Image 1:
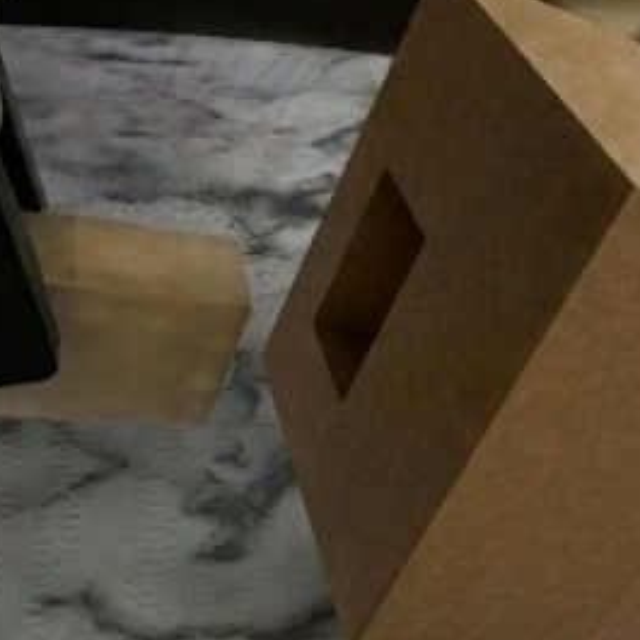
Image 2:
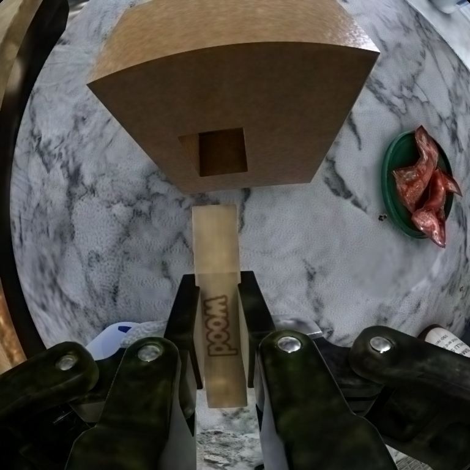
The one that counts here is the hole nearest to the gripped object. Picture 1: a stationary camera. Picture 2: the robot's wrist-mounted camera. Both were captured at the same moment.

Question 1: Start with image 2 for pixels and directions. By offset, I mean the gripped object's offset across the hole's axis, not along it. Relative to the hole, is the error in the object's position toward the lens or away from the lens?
Away from the lens

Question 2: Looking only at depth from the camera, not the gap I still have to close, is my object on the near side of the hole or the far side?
It's on the far side.

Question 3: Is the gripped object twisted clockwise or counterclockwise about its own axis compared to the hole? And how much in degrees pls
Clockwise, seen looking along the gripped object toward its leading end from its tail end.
clockwise, 7°

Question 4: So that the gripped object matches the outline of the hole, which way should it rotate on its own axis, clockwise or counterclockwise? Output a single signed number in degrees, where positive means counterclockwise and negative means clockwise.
7
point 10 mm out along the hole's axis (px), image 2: [219, 183]
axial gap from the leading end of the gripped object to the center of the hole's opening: 15 mm
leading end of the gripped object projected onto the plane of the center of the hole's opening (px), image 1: [318, 349]
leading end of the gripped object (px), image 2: [215, 212]

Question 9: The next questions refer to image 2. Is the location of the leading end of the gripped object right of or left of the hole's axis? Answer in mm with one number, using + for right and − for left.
-2
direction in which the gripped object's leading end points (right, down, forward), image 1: [0.85, 0.11, 0.52]
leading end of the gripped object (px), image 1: [223, 334]

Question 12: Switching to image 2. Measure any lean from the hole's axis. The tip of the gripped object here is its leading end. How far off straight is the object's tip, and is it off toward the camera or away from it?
5°, toward the camera
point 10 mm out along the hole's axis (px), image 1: [299, 272]
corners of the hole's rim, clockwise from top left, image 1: [386, 165], [426, 239], [341, 404], [312, 323]
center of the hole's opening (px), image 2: [218, 156]
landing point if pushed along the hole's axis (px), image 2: [213, 176]
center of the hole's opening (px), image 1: [364, 284]

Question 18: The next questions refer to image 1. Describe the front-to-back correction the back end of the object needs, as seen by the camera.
Leaning toward the camera
